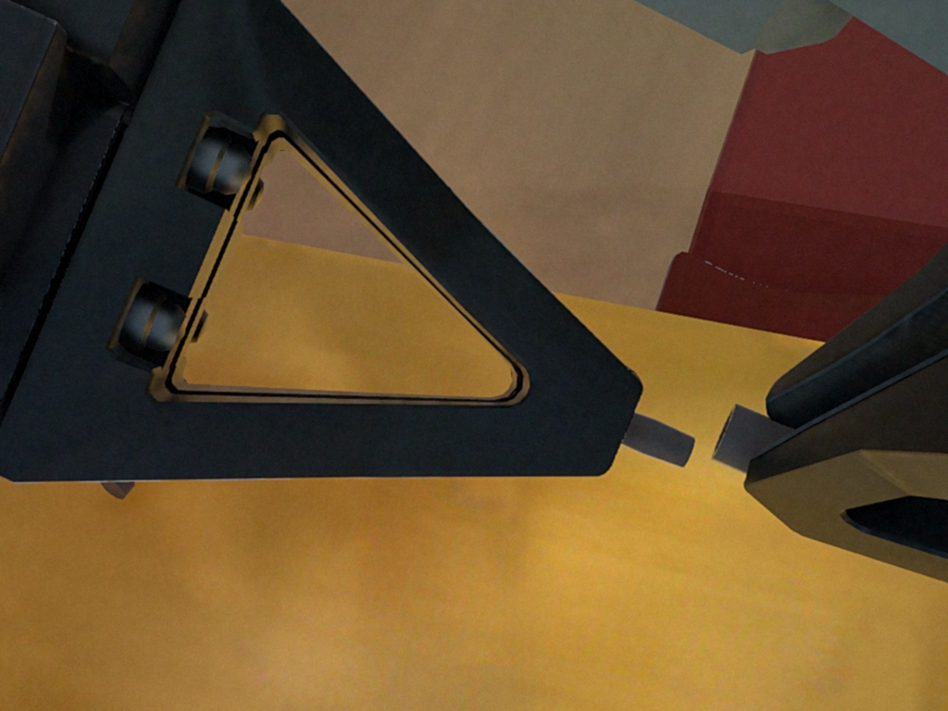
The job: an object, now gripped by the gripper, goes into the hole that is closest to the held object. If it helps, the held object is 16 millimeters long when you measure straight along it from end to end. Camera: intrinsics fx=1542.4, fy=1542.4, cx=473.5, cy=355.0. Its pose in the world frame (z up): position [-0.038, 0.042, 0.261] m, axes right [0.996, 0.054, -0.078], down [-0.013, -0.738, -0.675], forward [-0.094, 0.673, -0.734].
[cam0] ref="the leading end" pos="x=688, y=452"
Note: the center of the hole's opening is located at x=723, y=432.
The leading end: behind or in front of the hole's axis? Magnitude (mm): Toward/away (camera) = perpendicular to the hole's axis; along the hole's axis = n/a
Can't tell exactly from this view: somewhere between 9.0 mm in front and 3.0 mm behind. I'd look again from closer, or from another side.
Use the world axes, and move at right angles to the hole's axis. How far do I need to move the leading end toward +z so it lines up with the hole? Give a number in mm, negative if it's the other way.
3.4
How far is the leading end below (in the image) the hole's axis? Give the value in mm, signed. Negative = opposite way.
4.6
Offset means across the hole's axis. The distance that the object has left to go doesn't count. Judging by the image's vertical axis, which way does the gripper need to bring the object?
Up
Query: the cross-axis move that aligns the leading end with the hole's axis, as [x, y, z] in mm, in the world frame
[1.9, 2.6, 3.4]
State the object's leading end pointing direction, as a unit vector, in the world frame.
[0.91, -0.20, -0.36]
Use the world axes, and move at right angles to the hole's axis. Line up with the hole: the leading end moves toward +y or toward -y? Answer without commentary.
+y
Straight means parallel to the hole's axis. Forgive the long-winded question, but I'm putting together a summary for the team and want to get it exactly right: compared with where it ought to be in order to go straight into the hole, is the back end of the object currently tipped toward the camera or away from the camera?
Toward
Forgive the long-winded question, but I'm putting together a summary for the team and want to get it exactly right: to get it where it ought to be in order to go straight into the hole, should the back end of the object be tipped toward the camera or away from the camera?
Away
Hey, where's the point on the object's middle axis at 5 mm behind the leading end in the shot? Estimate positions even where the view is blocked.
x=655, y=439
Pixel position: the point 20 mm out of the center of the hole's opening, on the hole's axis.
x=591, y=374
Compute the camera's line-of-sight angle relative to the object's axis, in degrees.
78.8°
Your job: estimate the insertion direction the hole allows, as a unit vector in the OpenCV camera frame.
[0.91, 0.40, -0.12]
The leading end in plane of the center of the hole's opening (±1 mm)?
No
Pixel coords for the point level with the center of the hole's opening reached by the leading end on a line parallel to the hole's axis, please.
x=710, y=462
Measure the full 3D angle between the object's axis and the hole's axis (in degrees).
9.5°
